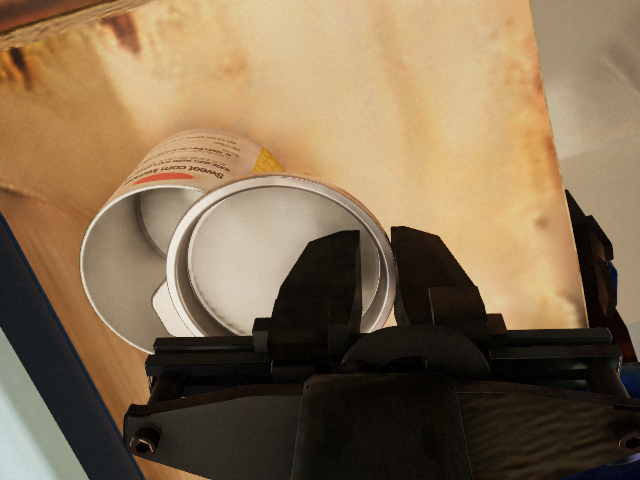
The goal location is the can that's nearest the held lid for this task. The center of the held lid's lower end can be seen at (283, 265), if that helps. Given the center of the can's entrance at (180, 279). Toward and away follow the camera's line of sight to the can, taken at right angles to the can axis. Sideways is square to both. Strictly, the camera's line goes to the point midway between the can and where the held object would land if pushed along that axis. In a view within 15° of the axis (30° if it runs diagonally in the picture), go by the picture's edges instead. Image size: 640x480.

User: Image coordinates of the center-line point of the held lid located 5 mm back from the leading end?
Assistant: (282, 275)
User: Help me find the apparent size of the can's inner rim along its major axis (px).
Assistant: 198 px
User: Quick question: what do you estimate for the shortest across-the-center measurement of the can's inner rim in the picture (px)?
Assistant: 166 px
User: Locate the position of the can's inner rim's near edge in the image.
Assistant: (207, 194)
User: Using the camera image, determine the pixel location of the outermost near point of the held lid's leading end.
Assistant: (317, 181)
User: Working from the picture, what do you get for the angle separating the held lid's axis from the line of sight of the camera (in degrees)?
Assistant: 31°
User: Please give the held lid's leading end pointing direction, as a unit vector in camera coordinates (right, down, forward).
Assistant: [0.05, -0.47, 0.88]
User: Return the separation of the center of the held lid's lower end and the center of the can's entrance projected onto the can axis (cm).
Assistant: 0.6 cm
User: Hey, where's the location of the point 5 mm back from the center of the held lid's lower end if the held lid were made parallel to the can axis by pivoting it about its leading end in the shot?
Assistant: (281, 274)
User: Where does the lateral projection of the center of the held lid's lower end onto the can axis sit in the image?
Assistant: (175, 289)
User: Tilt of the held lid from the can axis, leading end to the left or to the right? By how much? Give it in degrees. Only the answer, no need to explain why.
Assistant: left, 1°
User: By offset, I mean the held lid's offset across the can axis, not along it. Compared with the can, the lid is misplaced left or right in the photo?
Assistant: Right
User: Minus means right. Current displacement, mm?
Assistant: -26 mm
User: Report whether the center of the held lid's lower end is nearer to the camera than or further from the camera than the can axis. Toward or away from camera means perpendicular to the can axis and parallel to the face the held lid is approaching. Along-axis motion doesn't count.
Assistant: nearer
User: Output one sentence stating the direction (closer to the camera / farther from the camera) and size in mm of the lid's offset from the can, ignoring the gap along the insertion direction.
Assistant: The lid is 19 mm closer to the camera.
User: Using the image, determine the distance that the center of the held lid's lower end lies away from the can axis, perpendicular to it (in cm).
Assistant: 3.2 cm
